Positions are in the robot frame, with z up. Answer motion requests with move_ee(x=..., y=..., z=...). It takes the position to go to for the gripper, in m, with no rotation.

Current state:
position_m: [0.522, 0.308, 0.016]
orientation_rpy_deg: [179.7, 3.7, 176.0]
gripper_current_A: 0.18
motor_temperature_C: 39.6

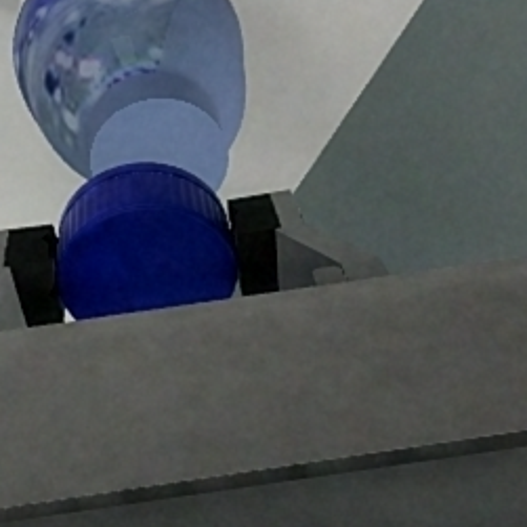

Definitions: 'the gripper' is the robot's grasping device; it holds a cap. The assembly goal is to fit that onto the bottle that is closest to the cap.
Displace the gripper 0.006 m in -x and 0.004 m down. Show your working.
Now at [0.522, 0.308, 0.016]
Move by [-0.006, 0.000, -0.004]
x: 0.522 - 0.006 = 0.516
y: 0.308 + 0.000 = 0.308
z: 0.016 - 0.004 = 0.012
Answer: move_ee(x=0.516, y=0.308, z=0.012)
